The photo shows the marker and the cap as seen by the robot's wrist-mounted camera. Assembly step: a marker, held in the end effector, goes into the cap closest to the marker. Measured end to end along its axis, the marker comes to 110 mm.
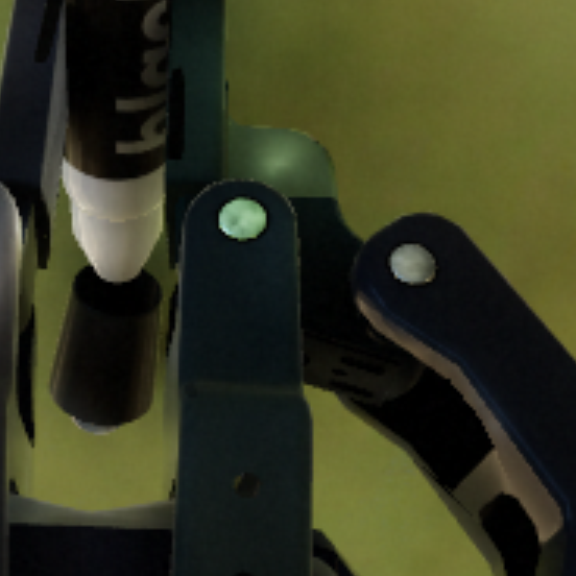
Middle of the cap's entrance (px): (117, 289)
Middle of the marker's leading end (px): (117, 263)
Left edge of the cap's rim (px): (73, 281)
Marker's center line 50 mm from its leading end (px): (116, 23)
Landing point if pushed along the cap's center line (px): (115, 277)

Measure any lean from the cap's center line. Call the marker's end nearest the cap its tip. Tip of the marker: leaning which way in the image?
Right

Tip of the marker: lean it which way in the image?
Left

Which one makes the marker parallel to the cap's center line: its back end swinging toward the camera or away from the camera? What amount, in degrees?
Away, 13.7 degrees

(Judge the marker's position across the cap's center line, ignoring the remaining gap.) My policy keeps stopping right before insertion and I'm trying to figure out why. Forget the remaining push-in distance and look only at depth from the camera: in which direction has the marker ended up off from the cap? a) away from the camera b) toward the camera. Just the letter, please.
a

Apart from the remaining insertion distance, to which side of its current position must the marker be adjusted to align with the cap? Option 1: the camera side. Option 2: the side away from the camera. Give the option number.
1
